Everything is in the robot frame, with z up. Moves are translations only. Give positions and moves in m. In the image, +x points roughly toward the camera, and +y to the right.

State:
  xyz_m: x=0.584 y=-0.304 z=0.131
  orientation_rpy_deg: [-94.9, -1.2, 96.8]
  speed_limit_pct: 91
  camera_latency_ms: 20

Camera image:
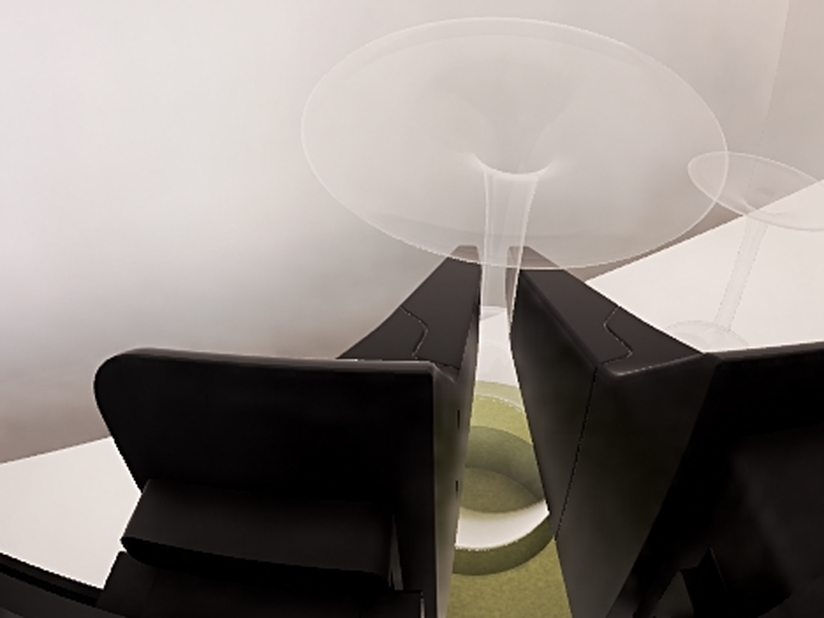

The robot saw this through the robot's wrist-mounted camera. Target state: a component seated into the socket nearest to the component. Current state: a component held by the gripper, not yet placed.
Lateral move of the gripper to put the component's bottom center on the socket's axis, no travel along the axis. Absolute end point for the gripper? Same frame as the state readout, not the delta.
x=0.583 y=-0.304 z=0.131

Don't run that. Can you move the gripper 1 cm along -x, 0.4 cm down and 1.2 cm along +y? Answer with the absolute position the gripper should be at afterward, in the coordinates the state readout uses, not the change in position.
x=0.574 y=-0.292 z=0.127
